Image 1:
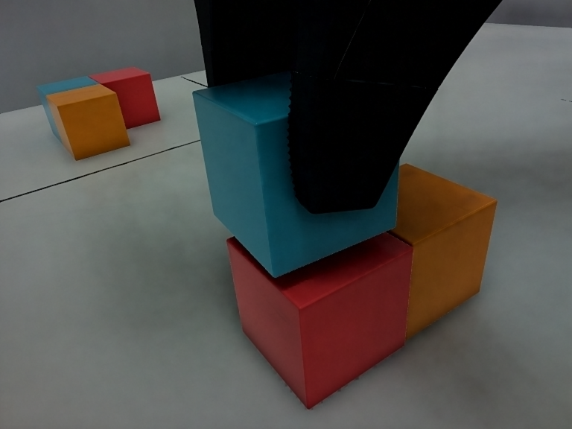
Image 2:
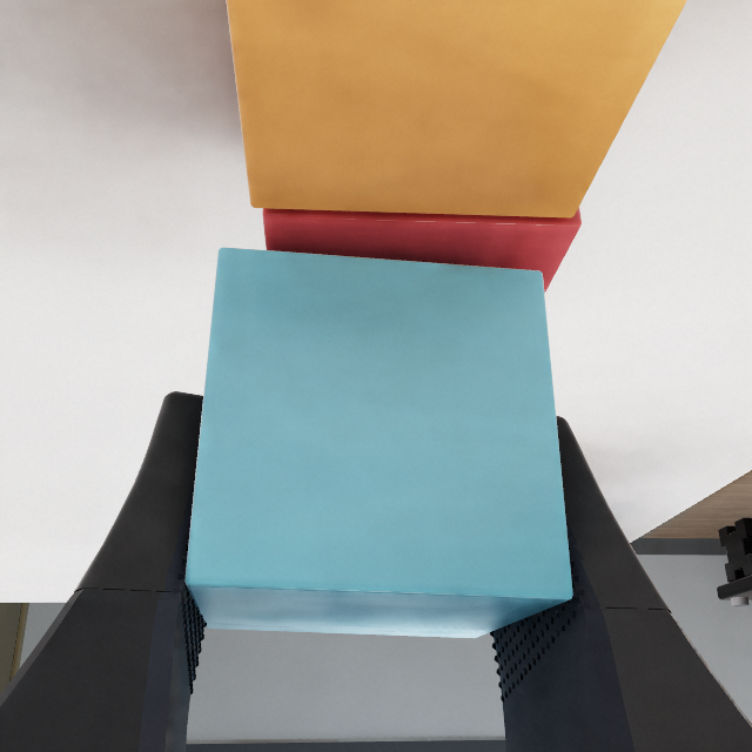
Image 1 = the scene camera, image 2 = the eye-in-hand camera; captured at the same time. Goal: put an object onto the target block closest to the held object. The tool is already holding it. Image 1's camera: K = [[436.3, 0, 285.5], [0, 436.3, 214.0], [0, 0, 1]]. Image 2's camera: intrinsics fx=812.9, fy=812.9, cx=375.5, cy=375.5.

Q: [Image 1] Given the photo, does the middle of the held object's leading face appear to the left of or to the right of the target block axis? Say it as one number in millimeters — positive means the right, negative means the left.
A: -4.3
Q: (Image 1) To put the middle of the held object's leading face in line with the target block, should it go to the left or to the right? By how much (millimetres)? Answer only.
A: right, 4.3 mm
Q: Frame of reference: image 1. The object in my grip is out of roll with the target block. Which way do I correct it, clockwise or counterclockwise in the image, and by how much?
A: Counterclockwise, by 4°.
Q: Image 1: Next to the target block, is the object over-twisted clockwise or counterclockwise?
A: clockwise
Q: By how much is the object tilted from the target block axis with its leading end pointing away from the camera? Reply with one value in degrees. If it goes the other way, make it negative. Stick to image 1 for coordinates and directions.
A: -1
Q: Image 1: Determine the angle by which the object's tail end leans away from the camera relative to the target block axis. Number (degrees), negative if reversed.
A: 1
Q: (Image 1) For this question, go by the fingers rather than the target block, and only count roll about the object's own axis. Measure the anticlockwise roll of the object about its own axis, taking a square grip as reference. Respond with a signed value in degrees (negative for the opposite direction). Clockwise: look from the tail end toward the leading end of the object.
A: 1
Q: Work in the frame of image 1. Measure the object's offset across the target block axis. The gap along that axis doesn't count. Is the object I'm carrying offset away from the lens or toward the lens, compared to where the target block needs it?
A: It's offset away from the lens.
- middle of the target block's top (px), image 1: x=315, y=242
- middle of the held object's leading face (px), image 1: x=299, y=221
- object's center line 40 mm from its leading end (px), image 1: x=289, y=87
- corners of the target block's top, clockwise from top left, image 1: x=224, y=238, x=326, y=196, x=415, y=247, x=299, y=309
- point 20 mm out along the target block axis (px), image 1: x=312, y=182
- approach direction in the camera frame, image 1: [0.08, 0.86, 0.51]
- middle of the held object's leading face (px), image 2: x=363, y=331
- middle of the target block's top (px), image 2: x=408, y=299
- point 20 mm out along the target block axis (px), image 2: x=412, y=428
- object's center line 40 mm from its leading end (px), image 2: x=360, y=618
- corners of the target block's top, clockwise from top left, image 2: x=259, y=215, x=585, y=224, x=513, y=359, x=275, y=355
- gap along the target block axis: 4.9 mm
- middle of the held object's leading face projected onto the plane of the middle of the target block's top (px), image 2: x=363, y=301
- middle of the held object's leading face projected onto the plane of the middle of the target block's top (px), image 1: x=300, y=234
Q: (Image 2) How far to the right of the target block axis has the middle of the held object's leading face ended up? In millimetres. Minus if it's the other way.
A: -6.5
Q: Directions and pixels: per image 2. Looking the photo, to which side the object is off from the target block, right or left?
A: Left
